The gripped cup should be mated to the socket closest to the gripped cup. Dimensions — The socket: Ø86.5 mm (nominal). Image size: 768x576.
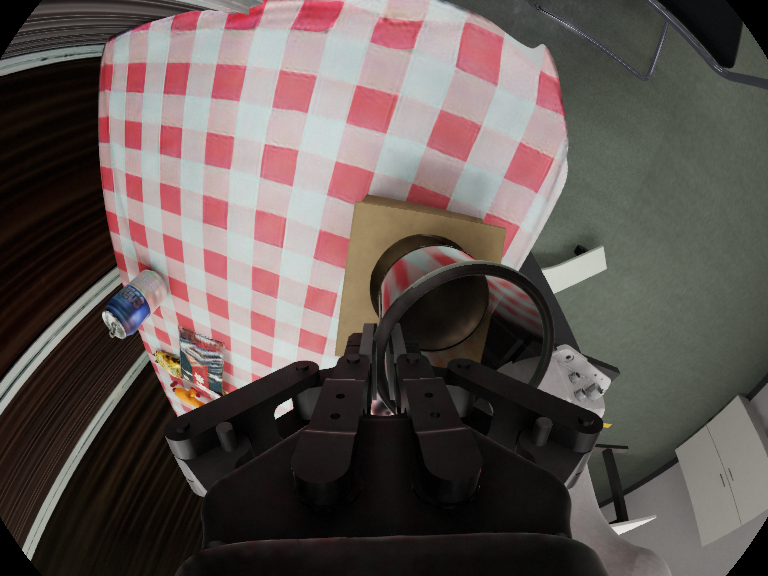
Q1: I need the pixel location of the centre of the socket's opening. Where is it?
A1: (425, 288)
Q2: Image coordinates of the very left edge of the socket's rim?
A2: (369, 289)
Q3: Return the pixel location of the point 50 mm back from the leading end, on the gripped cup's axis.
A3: (449, 324)
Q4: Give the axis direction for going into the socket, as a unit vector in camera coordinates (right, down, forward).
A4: [-0.04, -0.15, 0.99]
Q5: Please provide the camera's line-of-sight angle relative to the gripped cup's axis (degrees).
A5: 20°
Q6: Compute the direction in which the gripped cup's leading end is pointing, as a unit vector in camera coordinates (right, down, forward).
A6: [-0.02, -0.26, 0.97]
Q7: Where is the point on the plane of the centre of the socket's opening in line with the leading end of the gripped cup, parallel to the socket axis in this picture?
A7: (431, 296)
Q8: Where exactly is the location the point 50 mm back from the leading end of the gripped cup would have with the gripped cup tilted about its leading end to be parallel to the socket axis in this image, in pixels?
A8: (451, 315)
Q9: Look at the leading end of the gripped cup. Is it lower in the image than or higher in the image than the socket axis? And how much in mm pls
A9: Lower, 6.4 mm
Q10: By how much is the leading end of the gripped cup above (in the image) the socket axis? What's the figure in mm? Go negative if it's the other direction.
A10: -6.4
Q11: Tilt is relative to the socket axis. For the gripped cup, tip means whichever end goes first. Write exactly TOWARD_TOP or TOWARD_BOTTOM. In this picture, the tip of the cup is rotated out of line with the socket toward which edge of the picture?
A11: TOWARD_TOP
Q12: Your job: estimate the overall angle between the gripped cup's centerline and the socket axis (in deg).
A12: 7°
